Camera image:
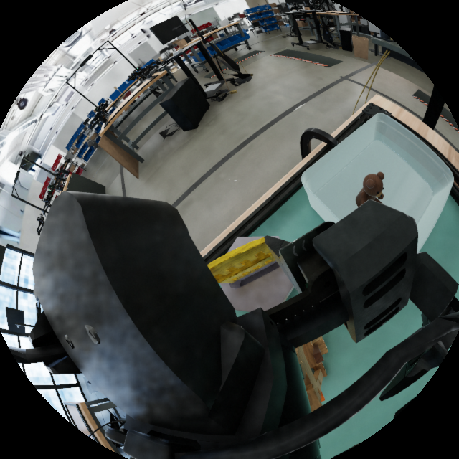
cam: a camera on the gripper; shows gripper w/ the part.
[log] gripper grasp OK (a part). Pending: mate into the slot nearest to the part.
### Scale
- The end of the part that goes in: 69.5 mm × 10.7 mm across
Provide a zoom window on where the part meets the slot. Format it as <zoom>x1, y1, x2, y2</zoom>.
<zoom>170, 210, 290, 330</zoom>
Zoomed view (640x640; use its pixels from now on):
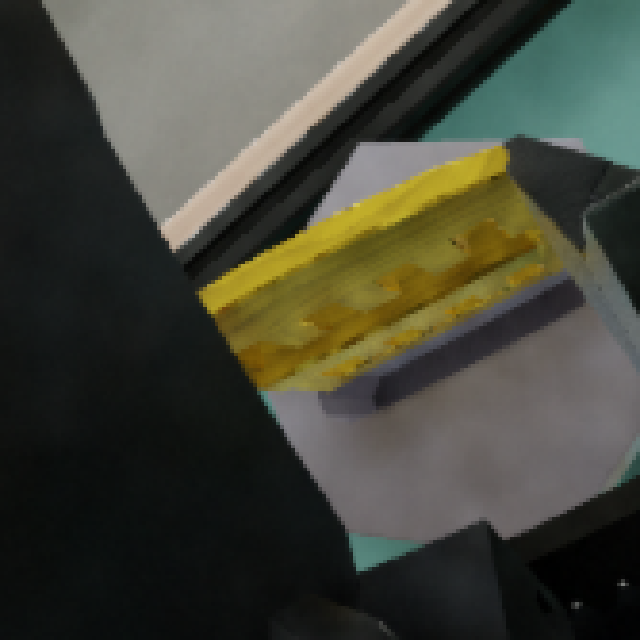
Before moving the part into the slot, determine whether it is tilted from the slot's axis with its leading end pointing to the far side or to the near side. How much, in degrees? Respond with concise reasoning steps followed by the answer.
If it were straight, the part would be seen about 17° from end-on
It's seen about 16° from end-on
Its back end leans 17 - 16 = 1° to the near side, so its leading end points to the far side
Final answer: 1 degree to the far side
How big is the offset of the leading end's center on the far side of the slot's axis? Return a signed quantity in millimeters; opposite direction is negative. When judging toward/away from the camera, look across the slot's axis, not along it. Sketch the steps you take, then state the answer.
Leading end at (448, 320), slot at (451, 340)
Gap along the axis ≈ 2.8 mm
Pushed straight in, it lands at (451, 321)
Its miss has a component of 5.3 px to the far side
Scale that way ≈ 4.0 px/mm
Offset = 5.3 / 4.0 = 1.3 mm
Final answer: 1.3
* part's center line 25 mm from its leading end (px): (417, 309)
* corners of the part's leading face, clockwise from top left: (322, 373), (571, 241), (580, 260), (329, 391)
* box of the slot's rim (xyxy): [319, 250, 591, 423]
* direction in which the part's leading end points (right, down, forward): [0.39, 0.31, 0.87]
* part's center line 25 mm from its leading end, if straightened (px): (415, 309)
